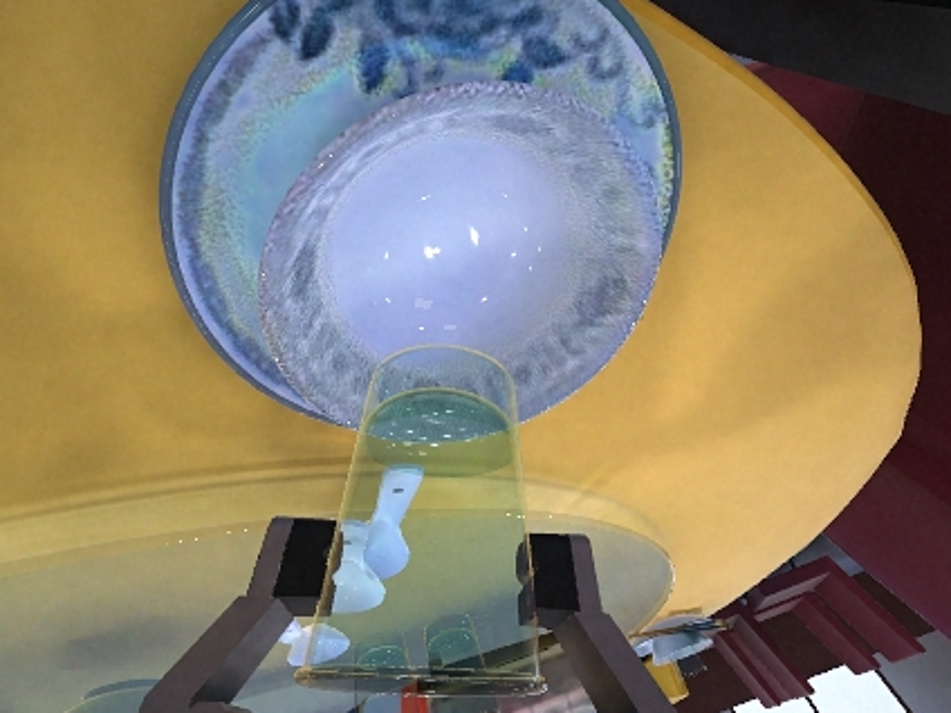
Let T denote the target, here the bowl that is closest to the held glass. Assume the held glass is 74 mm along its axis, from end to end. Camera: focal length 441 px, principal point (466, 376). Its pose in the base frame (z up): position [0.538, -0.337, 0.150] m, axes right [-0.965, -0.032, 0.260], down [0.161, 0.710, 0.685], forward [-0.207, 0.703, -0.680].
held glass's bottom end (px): (444, 381)
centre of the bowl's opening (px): (478, 317)
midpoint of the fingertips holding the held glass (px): (433, 528)
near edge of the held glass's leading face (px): (420, 342)
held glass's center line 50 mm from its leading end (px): (431, 564)
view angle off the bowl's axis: 41°
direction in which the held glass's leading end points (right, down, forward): [0.03, -0.85, 0.53]
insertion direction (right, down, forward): [-0.26, -0.69, 0.68]
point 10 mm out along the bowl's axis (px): (488, 339)
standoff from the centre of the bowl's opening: 7.1 mm
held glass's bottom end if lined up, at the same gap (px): (485, 333)
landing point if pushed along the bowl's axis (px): (438, 365)

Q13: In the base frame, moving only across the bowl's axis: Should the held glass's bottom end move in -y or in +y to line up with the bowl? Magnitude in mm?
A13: -y, 16.2 mm

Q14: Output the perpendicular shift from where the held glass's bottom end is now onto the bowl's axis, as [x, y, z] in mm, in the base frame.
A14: [-11.7, -16.2, 0.0]

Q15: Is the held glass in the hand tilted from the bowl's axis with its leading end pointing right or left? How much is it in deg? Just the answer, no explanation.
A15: right, 19°

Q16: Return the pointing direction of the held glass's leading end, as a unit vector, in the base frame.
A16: [-0.28, -0.23, -0.93]

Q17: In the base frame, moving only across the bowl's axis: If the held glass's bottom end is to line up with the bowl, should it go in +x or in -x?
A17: -x

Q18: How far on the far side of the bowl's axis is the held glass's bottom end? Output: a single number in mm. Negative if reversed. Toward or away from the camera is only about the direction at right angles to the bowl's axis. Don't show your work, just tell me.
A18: 12.1

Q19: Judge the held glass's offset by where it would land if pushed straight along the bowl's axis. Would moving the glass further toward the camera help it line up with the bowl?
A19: Yes

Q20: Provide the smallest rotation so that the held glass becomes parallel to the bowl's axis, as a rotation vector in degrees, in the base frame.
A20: [14, -16, 0]

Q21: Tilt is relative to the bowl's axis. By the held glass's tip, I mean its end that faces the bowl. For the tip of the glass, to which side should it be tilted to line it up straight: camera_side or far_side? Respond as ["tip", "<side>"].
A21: ["tip", "far_side"]

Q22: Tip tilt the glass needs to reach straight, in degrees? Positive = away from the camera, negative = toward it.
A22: +9°
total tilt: 21°
